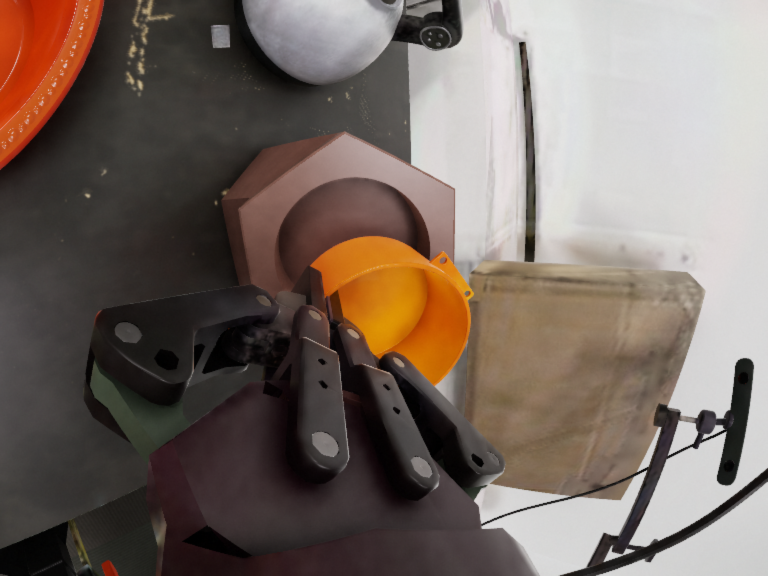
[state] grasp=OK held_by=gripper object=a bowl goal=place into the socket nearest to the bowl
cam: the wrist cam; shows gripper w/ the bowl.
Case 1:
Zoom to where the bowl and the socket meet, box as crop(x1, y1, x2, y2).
crop(200, 100, 550, 450)
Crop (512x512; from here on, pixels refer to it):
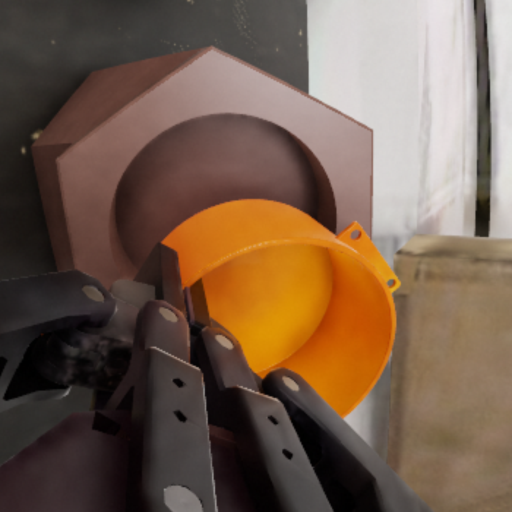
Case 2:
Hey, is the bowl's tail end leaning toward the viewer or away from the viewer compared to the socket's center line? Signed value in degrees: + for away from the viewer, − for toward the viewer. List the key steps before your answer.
If it were straight, the bowl would be seen about 27° from end-on
It's seen about 34° from end-on
Its tail end leans 34 - 27 = 7° away from the viewer, so its leading end points toward the viewer
=> 7
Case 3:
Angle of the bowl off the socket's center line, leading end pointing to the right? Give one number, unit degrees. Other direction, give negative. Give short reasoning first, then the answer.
Leading end at x=239, y=295
30 mm back along its center line: x=263, y=340
If it were straight, that would be at x=252, y=335
The difference has a component of 9.1 px to the right
At about 3.04 px/mm, that's 9.1 / 3.04 = 3.0 mm
Its tail end leans asin(3.0 / 30) = 6° that way, so its leading end points to the left
=> -6
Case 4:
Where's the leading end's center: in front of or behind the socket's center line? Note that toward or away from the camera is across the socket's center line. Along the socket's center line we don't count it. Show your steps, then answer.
Leading end at x=239, y=295, socket at x=225, y=229
Gap along the axis ≈ 7.7 mm
Pushed straight in, it lands at x=237, y=287
Its miss has a component of 58.3 px away from the viewer
Scale that way ≈ 2.43 px/mm
Offset = 58.3 / 2.43 = 24.0 mm
=> Behind
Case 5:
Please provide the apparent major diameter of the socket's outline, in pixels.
229 px
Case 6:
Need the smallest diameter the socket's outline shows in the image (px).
216 px
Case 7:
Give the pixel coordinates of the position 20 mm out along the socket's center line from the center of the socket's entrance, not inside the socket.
x=231, y=248
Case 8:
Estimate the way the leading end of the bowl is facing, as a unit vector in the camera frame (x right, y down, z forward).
[-0.31, -0.46, 0.83]
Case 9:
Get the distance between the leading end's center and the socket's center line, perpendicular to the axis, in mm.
24.2 mm
